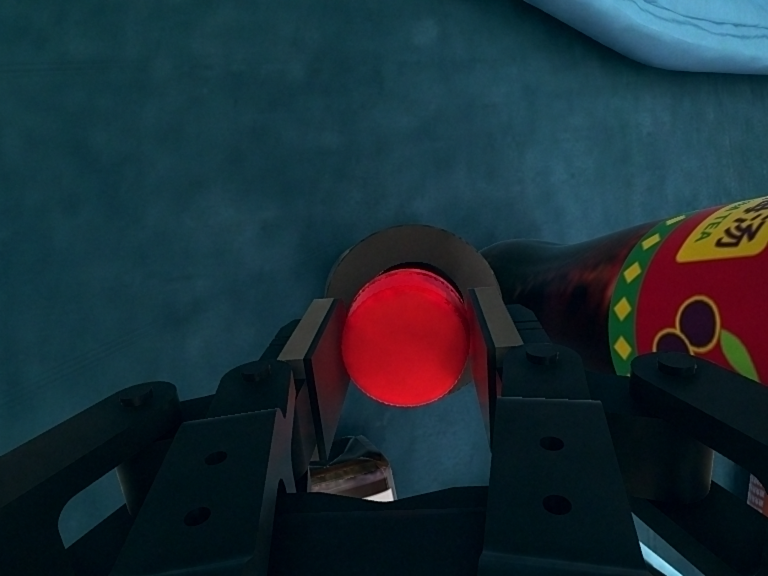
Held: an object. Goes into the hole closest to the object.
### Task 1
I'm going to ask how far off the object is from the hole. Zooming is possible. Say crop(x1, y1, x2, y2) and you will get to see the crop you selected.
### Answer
crop(310, 170, 540, 400)
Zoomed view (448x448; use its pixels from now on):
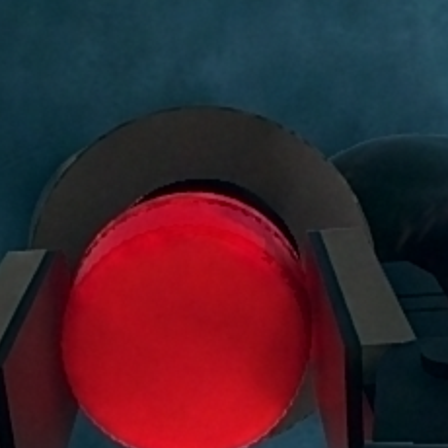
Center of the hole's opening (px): [198, 281]
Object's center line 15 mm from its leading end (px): [188, 347]
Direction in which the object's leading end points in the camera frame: [0.06, -0.26, 0.96]
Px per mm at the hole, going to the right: 6.4
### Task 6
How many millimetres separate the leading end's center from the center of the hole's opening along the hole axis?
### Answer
Can't tell exactly when looking along the axis: roughly 8 to 24 mm. A side view would settle it.
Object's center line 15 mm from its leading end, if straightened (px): [182, 326]
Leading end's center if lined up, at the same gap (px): [190, 303]
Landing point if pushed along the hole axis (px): [198, 283]
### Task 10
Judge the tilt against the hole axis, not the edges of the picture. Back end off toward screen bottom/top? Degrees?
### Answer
Toward screen bottom, 10°
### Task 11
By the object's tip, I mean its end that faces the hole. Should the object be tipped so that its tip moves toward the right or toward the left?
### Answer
Its tip should move toward the right.
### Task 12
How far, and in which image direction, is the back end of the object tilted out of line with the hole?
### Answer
3° to the right
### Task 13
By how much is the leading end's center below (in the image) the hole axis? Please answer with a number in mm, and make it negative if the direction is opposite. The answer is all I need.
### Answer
0.3
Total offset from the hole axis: 0.3 mm
